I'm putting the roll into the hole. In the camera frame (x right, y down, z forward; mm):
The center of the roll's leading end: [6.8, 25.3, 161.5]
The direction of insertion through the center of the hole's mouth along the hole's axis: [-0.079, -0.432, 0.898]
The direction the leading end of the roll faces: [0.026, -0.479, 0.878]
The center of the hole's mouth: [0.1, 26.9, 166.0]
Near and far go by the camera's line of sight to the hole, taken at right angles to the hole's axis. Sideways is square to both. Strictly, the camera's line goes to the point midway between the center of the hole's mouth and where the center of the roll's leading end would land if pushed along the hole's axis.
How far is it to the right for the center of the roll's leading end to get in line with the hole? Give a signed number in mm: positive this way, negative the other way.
-7
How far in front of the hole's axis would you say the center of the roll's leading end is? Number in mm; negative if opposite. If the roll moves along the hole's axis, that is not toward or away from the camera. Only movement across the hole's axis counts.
2
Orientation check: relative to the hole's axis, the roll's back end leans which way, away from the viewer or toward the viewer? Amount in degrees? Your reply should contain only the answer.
Away, 2°
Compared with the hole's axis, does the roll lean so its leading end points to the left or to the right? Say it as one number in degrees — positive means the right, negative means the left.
6
